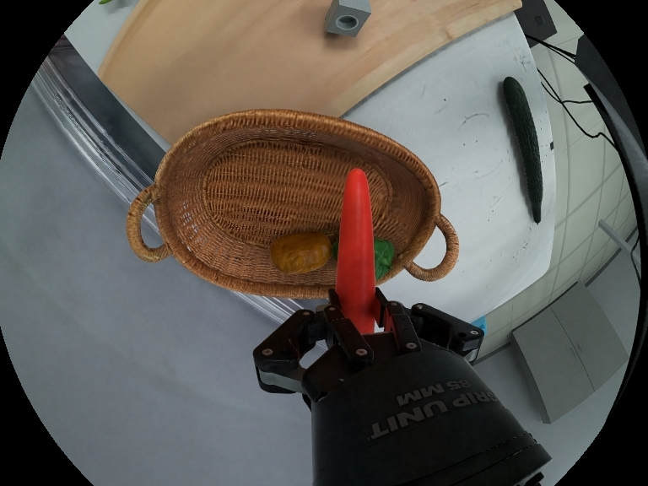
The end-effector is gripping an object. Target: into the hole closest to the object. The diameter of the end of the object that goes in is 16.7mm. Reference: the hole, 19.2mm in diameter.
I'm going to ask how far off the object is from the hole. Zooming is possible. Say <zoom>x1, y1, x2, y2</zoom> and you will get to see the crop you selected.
<zoom>190, 0, 470, 280</zoom>
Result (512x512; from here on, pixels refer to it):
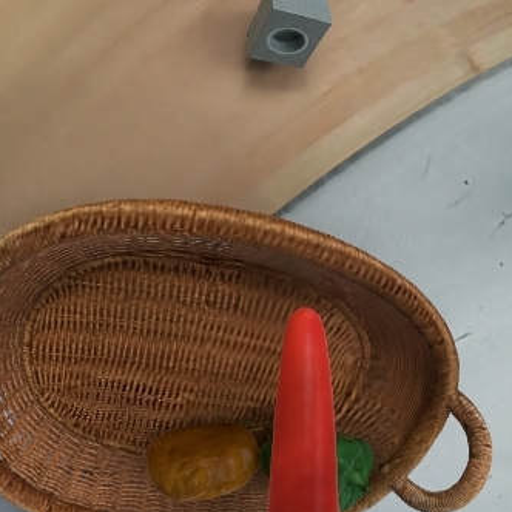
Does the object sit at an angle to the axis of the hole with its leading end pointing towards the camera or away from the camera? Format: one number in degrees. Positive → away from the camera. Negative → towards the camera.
-9
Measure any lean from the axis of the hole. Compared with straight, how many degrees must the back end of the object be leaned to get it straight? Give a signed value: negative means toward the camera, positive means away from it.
-9°
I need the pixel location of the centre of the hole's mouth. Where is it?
(287, 41)
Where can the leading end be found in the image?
(304, 307)
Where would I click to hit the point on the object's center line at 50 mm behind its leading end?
(307, 423)
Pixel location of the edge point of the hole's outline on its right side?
(305, 40)
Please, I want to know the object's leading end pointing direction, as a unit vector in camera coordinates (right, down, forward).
[-0.04, -0.97, -0.25]
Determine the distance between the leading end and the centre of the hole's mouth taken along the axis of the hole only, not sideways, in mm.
160.3 mm
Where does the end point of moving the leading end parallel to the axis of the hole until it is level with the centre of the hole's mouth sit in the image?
(284, 44)
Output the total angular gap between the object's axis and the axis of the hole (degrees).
9°
